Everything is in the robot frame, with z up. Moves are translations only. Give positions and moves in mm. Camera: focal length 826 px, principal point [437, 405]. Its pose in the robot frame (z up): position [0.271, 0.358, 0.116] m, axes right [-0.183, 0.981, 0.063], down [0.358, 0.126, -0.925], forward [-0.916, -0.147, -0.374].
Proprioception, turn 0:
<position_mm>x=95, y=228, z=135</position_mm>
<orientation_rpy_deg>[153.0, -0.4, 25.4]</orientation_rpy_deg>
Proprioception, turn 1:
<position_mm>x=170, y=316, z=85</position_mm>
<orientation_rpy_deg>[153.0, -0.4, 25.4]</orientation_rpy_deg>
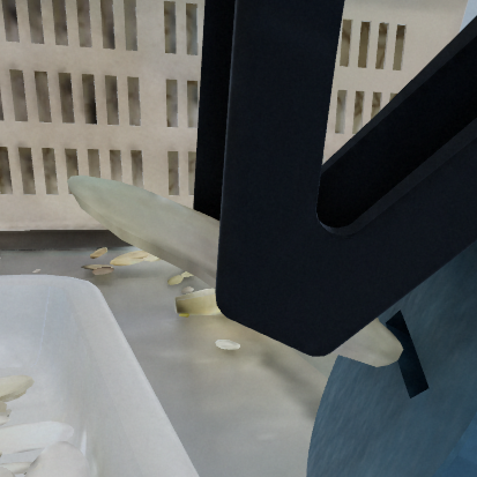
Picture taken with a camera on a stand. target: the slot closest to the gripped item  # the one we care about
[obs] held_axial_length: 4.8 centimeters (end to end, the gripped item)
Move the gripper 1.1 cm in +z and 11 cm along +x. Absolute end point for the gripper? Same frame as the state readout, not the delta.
x=280, y=316, z=96
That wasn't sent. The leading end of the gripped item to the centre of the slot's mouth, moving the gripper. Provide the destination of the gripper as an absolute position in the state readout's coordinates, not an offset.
x=169, y=317, z=84
